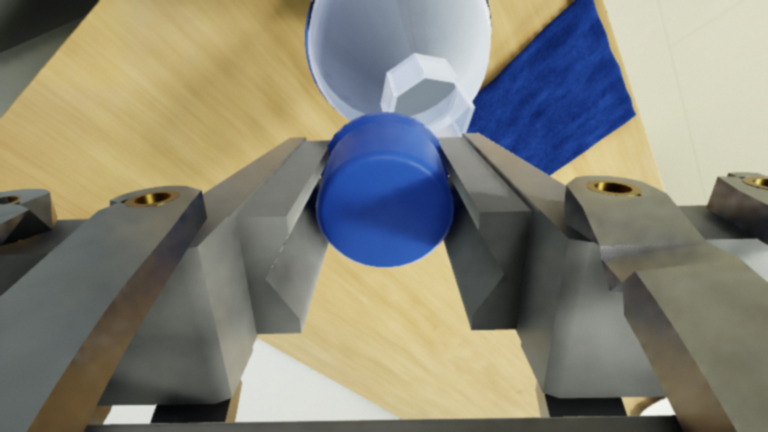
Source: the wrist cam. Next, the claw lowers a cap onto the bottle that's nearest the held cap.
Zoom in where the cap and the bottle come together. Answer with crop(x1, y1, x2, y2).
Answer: crop(210, 0, 530, 320)
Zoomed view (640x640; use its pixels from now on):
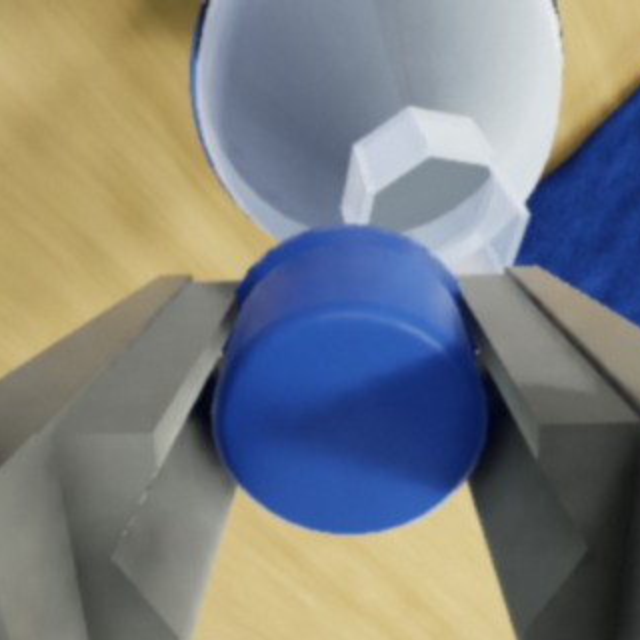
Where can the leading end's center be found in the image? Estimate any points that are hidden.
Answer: [349, 348]
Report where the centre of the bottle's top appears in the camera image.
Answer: [440, 235]
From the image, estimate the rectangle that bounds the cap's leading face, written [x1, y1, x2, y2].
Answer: [224, 224, 474, 452]
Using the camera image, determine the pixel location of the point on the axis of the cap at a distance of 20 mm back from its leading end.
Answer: [349, 423]
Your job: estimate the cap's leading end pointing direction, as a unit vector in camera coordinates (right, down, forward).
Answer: [0.00, -0.52, 0.85]
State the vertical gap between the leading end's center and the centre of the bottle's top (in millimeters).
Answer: 22.4 mm
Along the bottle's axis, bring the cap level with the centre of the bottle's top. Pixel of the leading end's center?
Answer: [335, 272]
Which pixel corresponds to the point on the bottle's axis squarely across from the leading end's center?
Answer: [471, 306]
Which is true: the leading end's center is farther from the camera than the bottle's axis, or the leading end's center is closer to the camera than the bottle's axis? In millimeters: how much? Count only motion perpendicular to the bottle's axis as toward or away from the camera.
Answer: farther, 0.5 mm
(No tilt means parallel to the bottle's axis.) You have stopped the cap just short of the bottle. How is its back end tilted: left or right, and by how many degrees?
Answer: Left, 3°
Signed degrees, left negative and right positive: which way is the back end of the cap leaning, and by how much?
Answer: -3°
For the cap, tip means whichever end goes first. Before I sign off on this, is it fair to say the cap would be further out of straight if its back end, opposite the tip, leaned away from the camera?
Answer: No
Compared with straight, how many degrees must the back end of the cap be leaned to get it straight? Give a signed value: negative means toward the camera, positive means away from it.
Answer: +8°
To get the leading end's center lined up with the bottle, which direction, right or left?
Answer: right
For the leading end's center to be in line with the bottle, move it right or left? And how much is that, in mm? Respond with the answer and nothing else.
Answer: right, 17.2 mm
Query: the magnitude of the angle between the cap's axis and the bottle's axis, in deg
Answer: 9 degrees
